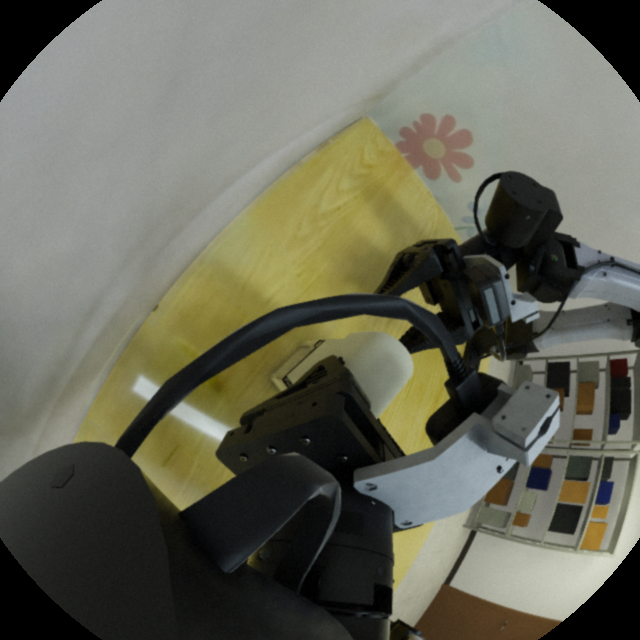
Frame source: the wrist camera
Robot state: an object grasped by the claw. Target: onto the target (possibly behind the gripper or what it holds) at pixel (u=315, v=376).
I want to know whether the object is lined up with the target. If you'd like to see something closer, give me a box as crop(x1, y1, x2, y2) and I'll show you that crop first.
crop(230, 290, 460, 520)
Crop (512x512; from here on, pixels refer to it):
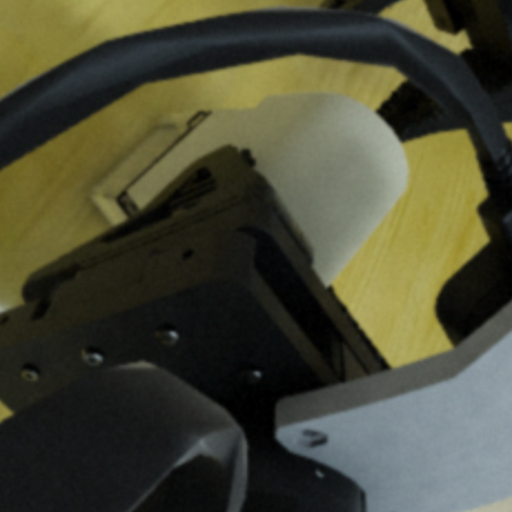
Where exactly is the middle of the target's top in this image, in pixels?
(190, 192)
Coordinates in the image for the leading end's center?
(202, 195)
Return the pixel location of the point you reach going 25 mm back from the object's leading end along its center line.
(239, 202)
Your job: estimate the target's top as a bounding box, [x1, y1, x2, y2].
[110, 106, 258, 278]
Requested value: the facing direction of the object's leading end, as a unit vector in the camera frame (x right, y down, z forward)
[-0.53, 0.08, 0.85]
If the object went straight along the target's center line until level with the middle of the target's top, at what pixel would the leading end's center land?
(181, 191)
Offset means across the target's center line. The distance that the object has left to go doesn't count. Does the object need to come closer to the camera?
No.
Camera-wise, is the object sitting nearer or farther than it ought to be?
nearer
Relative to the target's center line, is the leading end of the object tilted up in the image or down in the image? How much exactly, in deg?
2° up
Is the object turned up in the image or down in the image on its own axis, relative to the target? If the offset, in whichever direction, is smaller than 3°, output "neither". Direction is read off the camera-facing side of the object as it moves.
neither
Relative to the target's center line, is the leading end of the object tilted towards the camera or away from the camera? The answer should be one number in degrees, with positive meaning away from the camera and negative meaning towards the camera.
+2
